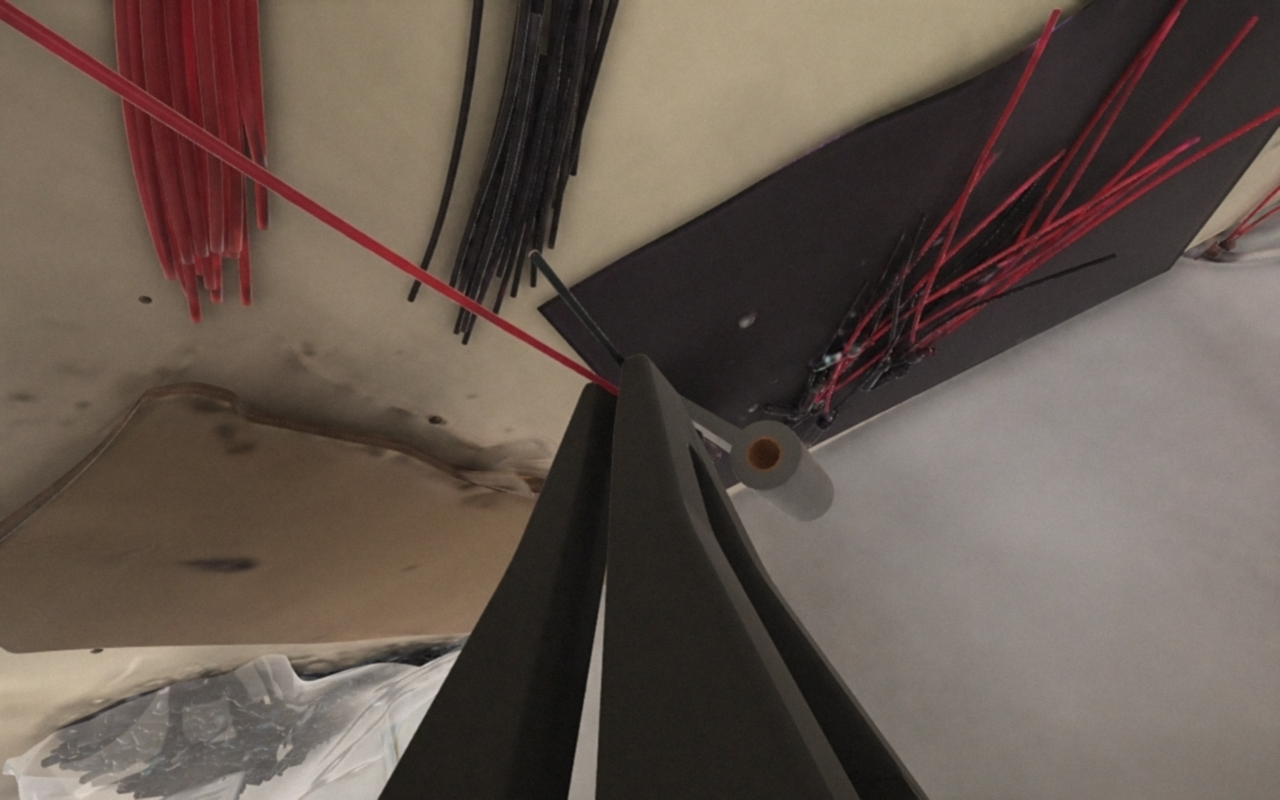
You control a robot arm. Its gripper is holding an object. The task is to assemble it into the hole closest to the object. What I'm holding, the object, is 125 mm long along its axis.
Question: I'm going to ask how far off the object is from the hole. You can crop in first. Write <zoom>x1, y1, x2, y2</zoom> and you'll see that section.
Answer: <zoom>650, 400, 790, 540</zoom>
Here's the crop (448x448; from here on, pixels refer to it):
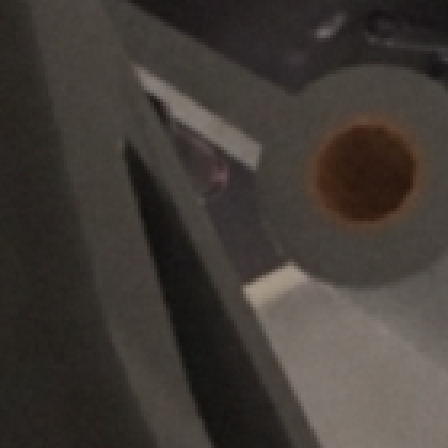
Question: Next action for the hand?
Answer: Shift the object 8.0 mm right and 2.5 mm up in the image. Then guide it straight in.
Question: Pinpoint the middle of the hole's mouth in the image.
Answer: x=365, y=173
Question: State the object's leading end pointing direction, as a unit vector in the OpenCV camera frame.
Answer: [0.49, 0.34, 0.80]
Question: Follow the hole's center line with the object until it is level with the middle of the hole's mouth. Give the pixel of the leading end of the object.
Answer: x=261, y=221
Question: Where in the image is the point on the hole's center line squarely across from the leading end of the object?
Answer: x=317, y=126
